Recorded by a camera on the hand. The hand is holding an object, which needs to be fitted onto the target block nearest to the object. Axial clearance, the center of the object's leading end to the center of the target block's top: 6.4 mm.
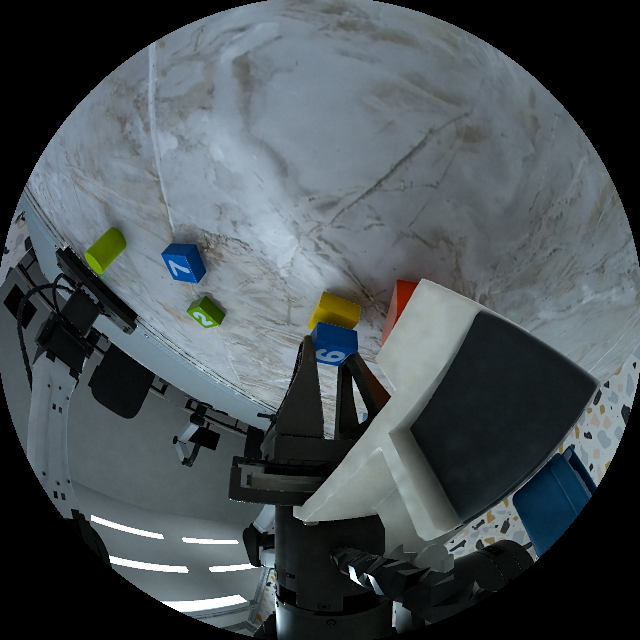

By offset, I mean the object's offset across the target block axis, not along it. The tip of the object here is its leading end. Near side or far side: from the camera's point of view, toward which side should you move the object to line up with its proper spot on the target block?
Near side
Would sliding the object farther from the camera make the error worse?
Yes
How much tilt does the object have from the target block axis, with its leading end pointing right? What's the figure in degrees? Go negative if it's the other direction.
-9.9
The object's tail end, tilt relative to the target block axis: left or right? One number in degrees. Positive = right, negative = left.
+9.9
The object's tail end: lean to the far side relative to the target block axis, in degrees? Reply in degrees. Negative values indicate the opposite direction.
-0.9
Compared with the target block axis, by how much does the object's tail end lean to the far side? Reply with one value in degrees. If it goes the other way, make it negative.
-0.9
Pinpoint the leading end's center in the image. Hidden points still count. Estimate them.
[330, 336]
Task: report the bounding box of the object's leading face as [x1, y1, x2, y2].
[305, 320, 358, 349]
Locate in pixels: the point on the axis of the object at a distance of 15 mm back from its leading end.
[330, 355]
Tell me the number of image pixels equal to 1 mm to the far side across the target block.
0.8
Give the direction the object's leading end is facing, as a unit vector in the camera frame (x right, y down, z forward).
[0.04, -0.80, 0.60]
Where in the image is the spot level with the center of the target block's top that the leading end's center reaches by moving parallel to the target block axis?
[332, 328]
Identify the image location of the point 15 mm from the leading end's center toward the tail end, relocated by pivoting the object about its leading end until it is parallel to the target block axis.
[326, 355]
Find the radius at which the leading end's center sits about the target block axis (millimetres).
3 mm
